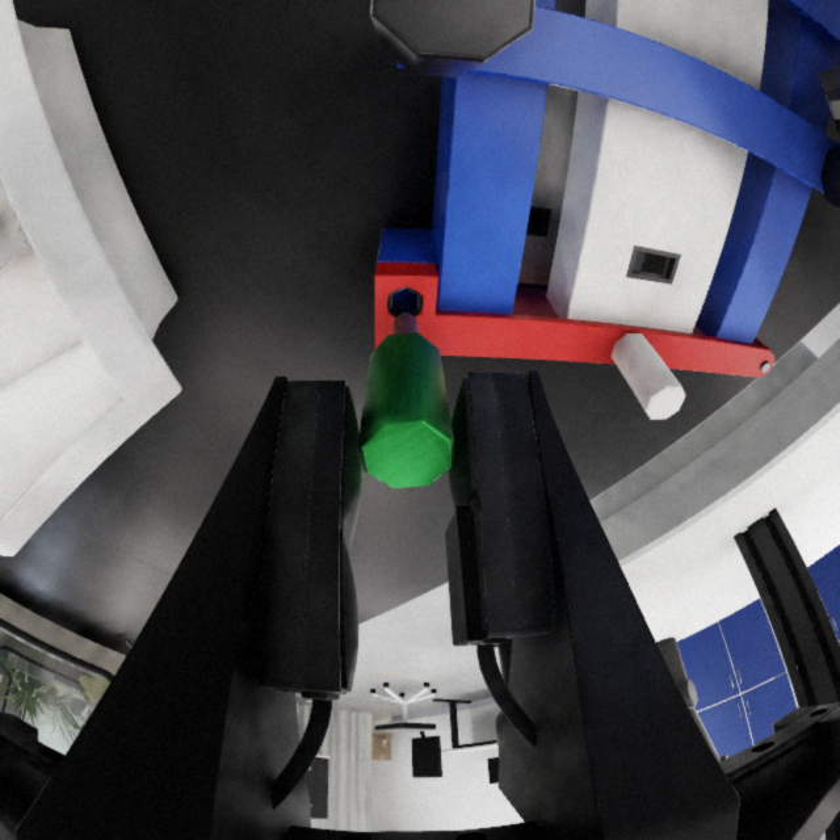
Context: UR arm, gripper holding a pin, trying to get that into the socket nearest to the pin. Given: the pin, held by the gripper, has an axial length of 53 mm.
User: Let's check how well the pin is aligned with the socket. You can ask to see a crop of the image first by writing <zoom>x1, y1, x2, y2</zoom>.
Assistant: <zoom>350, 260, 520, 430</zoom>
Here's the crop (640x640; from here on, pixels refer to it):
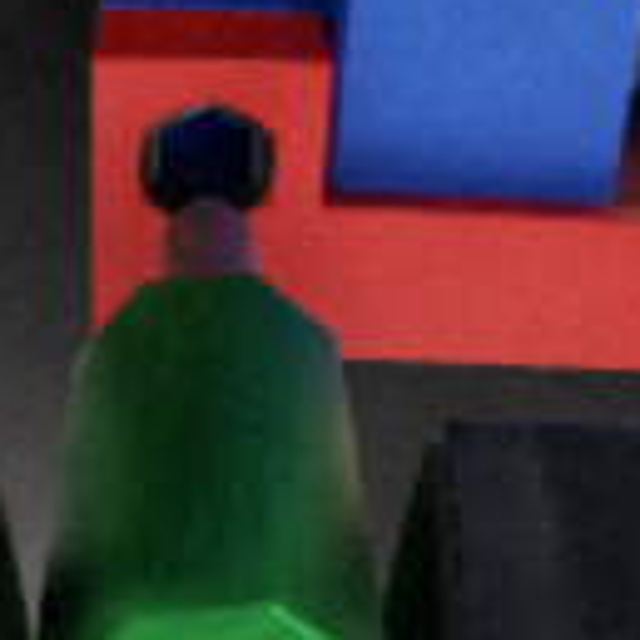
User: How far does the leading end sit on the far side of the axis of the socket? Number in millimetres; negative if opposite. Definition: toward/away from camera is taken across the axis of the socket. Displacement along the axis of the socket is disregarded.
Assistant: +2.1
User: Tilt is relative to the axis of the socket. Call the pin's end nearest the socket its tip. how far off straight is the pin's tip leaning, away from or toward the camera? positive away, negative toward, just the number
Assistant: +5.3°
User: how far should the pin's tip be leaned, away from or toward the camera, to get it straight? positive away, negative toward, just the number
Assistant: -5.3°
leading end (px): (208, 213)
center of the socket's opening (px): (207, 166)
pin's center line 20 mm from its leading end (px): (209, 351)
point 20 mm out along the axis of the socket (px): (208, 319)
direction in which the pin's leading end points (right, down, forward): [-0.03, -0.60, 0.80]
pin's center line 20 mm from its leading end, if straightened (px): (209, 378)
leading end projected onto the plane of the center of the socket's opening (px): (208, 193)
